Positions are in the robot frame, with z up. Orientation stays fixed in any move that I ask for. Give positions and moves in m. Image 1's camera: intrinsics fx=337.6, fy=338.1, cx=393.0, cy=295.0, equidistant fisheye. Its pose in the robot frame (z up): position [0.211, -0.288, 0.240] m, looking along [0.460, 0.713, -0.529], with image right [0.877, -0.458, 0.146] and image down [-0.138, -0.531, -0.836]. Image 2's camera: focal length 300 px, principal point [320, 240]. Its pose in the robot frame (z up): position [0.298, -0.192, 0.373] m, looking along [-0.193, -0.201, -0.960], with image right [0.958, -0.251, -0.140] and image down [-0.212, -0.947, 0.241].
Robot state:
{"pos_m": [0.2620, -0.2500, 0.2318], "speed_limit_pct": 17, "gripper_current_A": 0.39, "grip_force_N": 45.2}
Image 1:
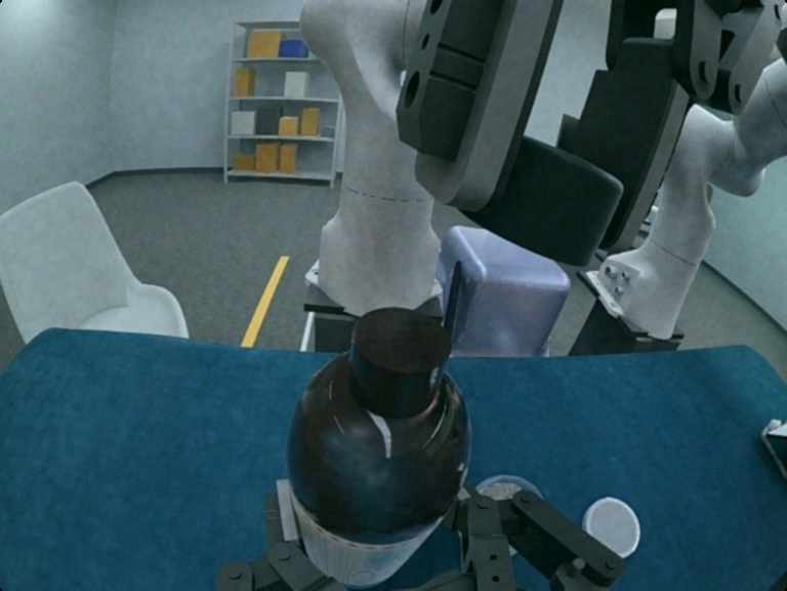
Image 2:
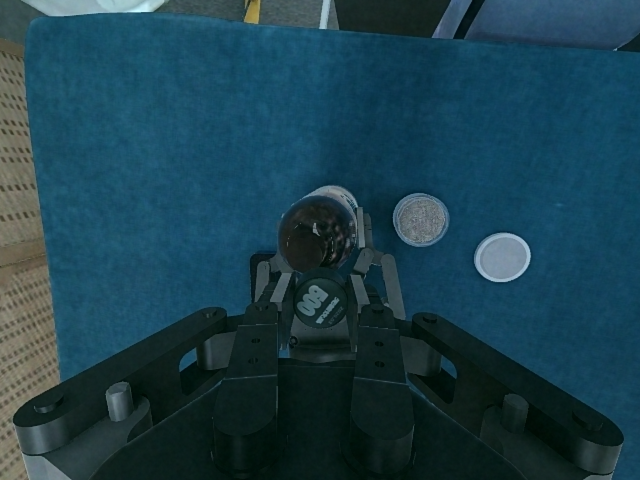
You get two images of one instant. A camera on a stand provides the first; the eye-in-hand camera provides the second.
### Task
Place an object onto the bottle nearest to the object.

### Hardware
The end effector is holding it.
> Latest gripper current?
0.39 A

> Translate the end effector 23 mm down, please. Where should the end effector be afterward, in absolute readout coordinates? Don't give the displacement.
[0.2620, -0.2500, 0.2088]
